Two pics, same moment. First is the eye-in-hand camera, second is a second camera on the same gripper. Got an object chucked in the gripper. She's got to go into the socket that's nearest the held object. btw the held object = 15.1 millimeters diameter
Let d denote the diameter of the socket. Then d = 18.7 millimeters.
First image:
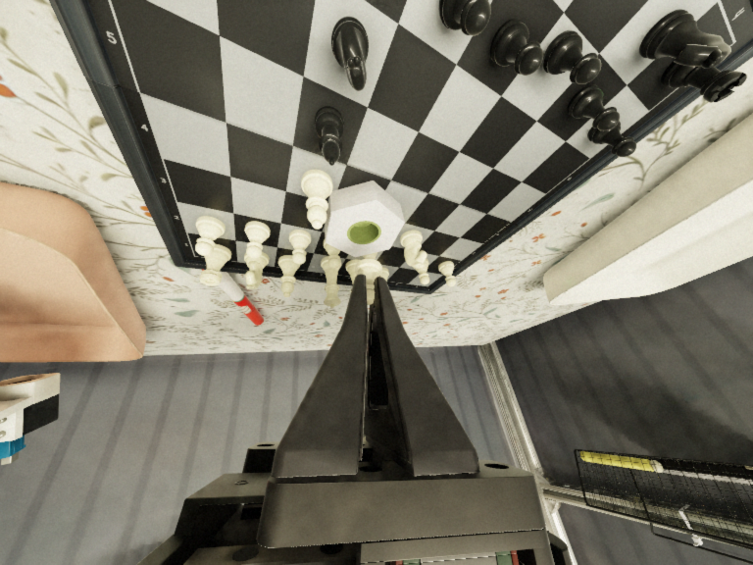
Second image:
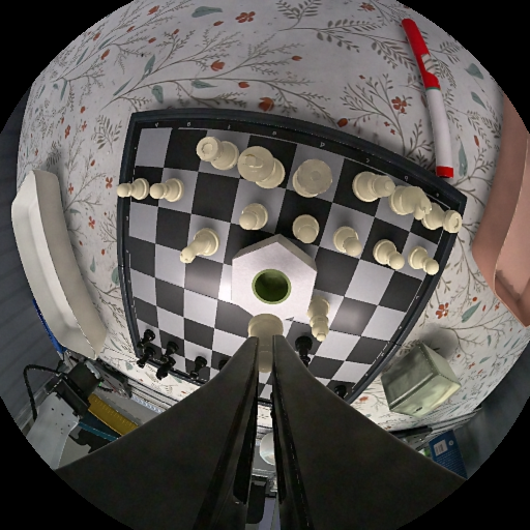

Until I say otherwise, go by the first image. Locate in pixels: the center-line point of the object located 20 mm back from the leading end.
(368, 297)
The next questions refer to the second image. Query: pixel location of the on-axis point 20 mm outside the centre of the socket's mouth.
(266, 306)
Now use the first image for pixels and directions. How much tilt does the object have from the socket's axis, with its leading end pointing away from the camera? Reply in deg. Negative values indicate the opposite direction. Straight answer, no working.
8
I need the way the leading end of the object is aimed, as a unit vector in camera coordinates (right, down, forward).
[-0.01, -0.80, 0.60]
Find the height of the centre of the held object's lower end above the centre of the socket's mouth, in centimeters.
2.90 cm
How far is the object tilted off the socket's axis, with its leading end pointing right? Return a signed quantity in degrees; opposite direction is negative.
6
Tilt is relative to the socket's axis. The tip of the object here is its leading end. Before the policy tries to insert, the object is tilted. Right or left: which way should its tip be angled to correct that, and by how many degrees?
Left, 6 degrees
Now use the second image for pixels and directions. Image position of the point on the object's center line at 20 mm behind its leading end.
(265, 362)
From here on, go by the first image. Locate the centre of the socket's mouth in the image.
(364, 233)
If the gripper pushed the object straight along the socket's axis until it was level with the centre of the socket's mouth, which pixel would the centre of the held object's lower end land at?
(363, 228)
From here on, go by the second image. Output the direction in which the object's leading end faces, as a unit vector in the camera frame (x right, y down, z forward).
[0.01, -0.46, 0.89]
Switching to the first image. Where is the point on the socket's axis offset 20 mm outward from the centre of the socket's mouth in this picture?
(367, 258)
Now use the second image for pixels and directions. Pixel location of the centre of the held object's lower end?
(265, 325)
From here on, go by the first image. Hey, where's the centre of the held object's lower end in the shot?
(368, 267)
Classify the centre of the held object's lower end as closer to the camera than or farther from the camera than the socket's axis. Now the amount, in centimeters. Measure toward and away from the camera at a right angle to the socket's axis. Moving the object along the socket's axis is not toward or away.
Closer, 0.42 cm
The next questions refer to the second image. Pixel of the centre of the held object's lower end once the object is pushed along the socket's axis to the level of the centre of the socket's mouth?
(273, 294)
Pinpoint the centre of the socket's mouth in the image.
(271, 287)
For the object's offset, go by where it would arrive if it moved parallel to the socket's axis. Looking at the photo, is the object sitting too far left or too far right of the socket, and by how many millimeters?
Too far right, 1.8 mm
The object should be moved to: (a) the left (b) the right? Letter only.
a
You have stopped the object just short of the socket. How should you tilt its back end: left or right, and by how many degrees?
Left, 9°
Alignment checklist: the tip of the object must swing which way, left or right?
right
